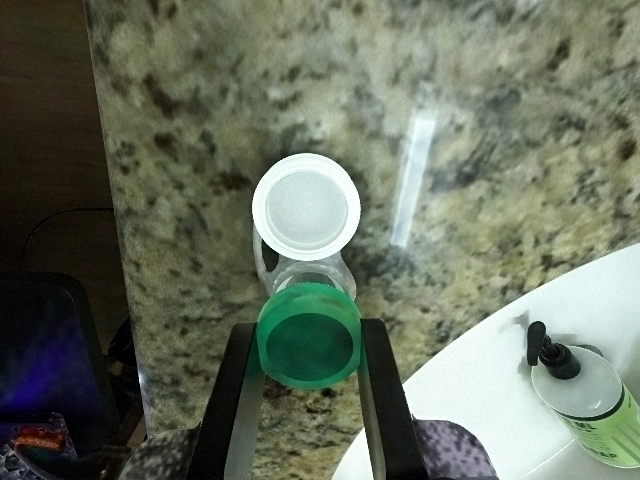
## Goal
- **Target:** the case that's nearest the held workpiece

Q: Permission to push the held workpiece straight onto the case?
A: Yes. It's lined up and straight, so push it straight on.
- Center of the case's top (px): [310, 304]
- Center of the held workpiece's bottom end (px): [310, 327]
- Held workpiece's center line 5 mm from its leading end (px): [309, 338]
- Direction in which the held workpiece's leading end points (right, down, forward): [-0.03, -0.38, 0.92]
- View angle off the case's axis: 35°
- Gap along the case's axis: 12 mm
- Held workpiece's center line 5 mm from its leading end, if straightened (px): [309, 338]
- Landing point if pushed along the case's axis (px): [310, 304]
